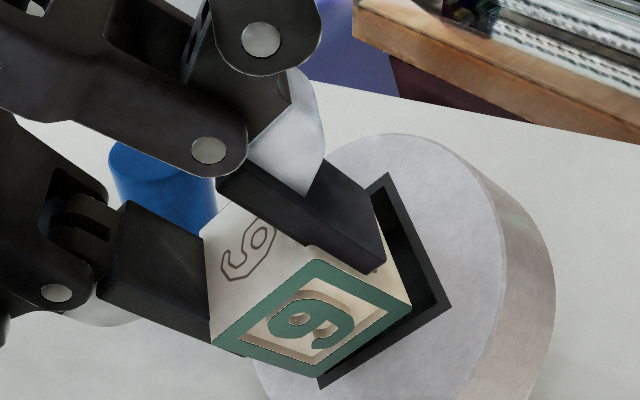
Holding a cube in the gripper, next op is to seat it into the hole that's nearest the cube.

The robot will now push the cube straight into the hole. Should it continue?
Not yet. Tilt the cube's tail end 5° down in the image and 6° toward the camera, pivoting on its leading end. Twist it 2° clockwise, as seen from its tail end. Shift the cube 3.5 mm up in the image and 1.7 mm away from the camera. Then guide it straight in.
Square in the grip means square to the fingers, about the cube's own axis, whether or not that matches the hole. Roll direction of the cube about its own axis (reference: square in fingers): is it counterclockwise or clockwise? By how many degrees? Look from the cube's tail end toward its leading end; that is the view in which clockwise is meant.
counterclockwise, 2°
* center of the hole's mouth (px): [355, 277]
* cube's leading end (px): [345, 290]
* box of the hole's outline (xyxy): [289, 185, 437, 374]
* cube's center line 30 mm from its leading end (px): [248, 243]
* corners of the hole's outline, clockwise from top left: [289, 257], [383, 185], [437, 302], [324, 374]
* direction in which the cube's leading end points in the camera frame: [0.68, 0.41, 0.62]
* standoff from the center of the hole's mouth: 3.9 mm
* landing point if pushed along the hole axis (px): [355, 293]
